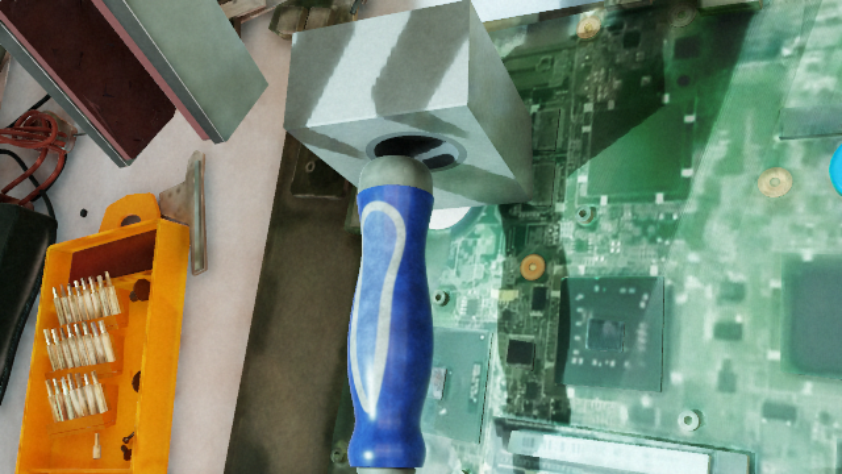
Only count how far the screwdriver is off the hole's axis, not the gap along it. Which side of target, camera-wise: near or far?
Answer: Far.

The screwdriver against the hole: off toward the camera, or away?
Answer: away

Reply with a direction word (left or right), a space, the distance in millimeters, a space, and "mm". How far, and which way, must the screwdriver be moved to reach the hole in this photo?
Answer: right 6 mm

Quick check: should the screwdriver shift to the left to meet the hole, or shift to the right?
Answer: It should shift to the right.
